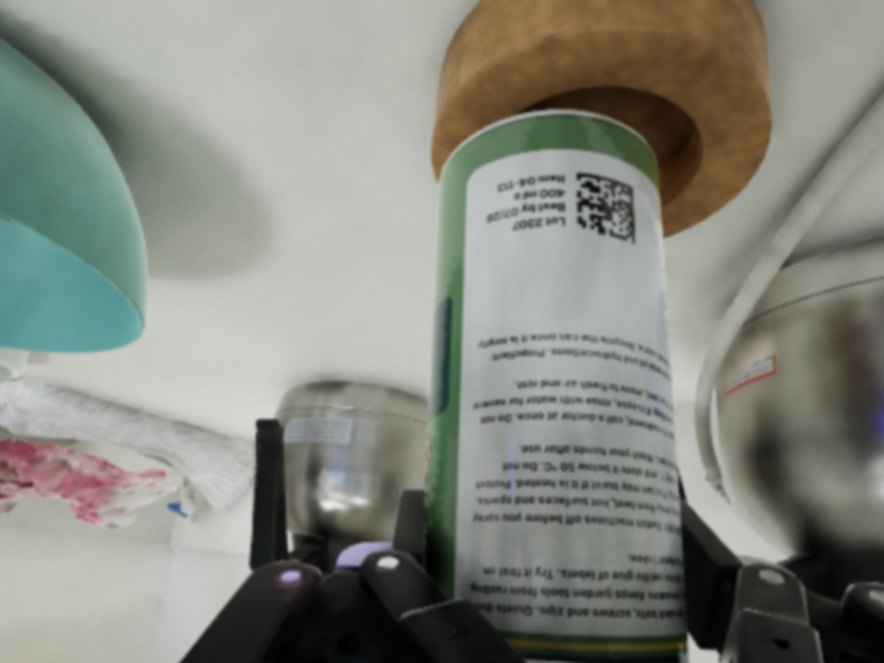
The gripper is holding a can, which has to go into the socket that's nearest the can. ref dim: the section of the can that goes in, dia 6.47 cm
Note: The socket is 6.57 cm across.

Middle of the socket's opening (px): (589, 169)
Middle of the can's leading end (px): (544, 185)
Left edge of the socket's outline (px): (486, 172)
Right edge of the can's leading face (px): (655, 177)
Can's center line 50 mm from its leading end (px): (545, 339)
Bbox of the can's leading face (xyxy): [440, 105, 656, 243]
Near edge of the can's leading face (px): (544, 105)
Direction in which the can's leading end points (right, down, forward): [0.04, -0.97, 0.25]
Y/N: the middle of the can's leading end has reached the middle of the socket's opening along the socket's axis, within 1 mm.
No
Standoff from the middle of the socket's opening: 11 mm
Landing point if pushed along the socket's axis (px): (546, 154)
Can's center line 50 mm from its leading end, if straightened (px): (535, 338)
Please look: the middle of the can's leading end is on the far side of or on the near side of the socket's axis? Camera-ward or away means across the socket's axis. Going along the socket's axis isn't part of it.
Near side
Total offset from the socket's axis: 15 mm
